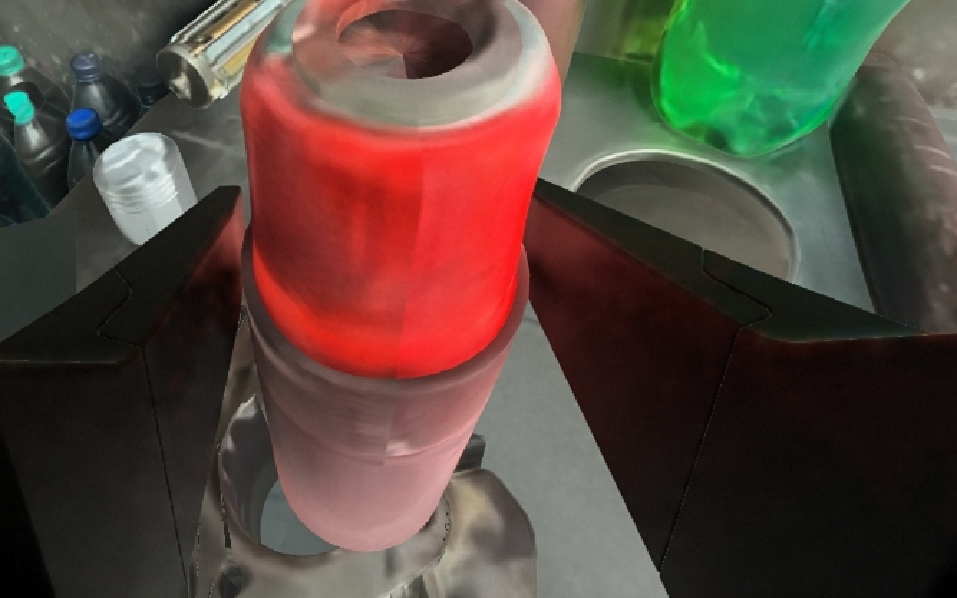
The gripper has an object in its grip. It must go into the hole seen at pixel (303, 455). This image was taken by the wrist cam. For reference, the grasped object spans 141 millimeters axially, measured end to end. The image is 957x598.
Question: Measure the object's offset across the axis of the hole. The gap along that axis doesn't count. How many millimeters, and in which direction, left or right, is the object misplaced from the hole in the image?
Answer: 15.5 mm, right
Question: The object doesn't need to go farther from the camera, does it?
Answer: Yes, it does.
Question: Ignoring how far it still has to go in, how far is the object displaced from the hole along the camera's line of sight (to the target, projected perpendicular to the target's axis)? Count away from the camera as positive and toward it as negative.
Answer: -4.3 mm
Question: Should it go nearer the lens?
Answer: No
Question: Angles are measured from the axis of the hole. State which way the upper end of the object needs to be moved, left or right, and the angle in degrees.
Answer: Left, 5 degrees
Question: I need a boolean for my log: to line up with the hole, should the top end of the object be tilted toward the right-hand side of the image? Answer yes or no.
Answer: no
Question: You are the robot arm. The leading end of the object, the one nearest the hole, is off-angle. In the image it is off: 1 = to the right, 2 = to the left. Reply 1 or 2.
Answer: 2
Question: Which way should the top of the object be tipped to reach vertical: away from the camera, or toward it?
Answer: away
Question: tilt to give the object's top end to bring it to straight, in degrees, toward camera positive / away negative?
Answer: -2°
